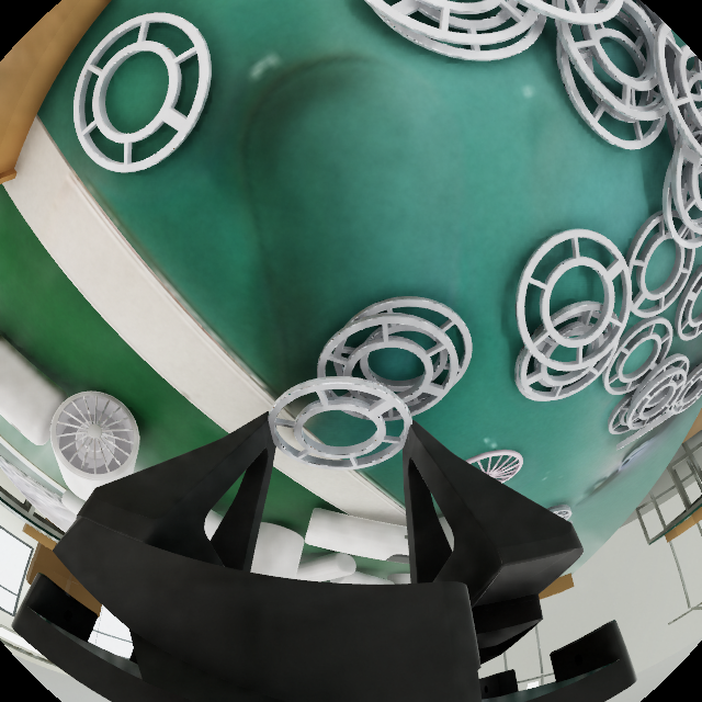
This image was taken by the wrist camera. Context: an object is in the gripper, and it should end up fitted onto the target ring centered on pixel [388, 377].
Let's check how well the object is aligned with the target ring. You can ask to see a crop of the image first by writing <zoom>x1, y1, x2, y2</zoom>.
<zoom>100, 220, 490, 610</zoom>
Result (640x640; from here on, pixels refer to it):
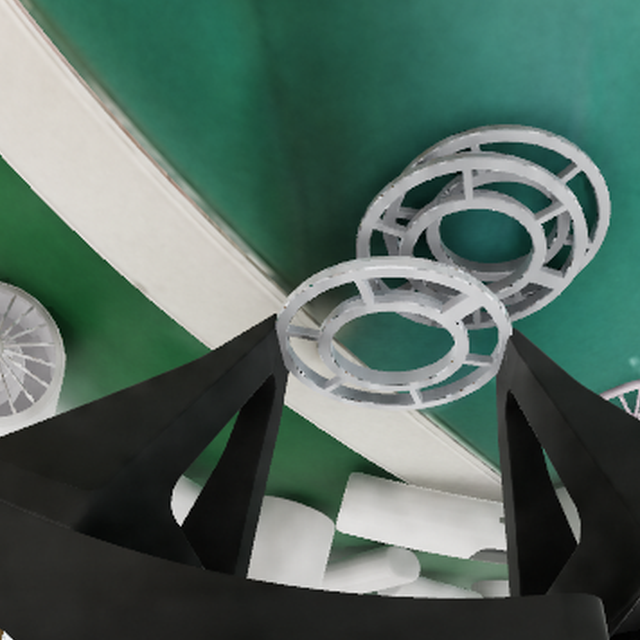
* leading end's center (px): (393, 336)
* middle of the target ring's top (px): (473, 257)
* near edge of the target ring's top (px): (476, 157)
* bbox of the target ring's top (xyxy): [355, 158, 588, 330]
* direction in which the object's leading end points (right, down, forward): [-0.02, -0.63, 0.78]
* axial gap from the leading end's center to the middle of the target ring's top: 0.012 m
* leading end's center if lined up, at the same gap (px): (478, 297)
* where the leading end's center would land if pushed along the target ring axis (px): (394, 296)

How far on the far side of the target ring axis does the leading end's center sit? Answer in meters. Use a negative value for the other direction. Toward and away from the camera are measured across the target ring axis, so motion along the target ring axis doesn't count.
0.012

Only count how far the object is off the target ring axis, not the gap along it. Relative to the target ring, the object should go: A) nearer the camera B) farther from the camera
A

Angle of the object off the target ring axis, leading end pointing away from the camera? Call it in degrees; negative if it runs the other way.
0

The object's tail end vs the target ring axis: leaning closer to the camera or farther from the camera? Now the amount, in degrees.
0°
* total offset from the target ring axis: 0.022 m
